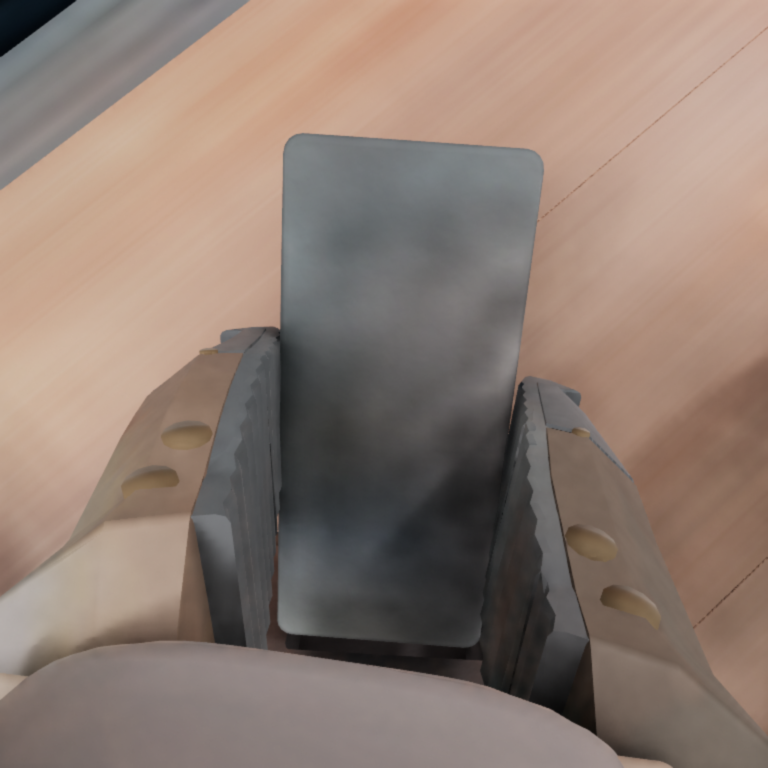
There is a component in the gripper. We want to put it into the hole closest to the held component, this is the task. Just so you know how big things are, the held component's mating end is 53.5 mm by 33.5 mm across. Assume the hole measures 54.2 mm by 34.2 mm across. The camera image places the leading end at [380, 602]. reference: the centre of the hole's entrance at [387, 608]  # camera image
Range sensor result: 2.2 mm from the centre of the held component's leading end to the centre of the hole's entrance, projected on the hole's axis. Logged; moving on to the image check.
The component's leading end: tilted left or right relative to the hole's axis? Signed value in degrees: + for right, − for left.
0
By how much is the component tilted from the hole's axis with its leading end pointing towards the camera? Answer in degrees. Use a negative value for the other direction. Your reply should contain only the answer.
5
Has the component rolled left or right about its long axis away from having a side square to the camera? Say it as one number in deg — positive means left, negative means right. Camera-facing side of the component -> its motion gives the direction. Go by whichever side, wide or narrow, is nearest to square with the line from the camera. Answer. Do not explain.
-1
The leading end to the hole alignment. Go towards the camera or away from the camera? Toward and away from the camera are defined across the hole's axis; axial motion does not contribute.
away
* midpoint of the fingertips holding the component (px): [399, 385]
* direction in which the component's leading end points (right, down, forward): [-0.07, 0.95, 0.31]
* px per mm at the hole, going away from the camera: 2.5
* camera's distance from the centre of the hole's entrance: 19.1 cm
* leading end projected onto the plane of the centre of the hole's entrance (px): [379, 608]
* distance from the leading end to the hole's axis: 2 mm
